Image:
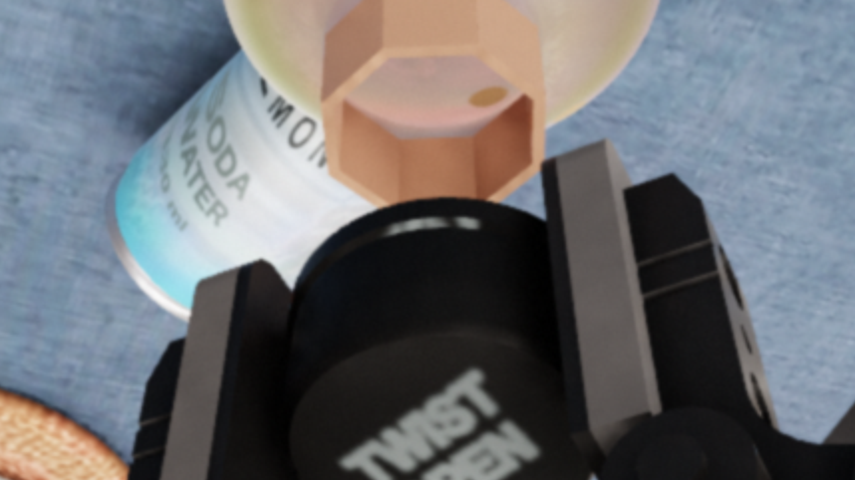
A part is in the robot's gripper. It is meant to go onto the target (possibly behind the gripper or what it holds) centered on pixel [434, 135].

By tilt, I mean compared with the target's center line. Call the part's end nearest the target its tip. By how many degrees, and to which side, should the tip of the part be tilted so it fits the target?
2° to the left

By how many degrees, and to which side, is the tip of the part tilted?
2° to the right

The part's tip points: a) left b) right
b

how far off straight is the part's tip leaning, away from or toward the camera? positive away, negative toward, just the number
+2°

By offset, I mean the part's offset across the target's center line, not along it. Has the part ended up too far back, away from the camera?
Yes

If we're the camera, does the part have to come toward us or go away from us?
toward us

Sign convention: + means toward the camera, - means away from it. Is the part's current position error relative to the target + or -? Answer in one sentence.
The error is -.

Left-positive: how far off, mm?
-1 mm
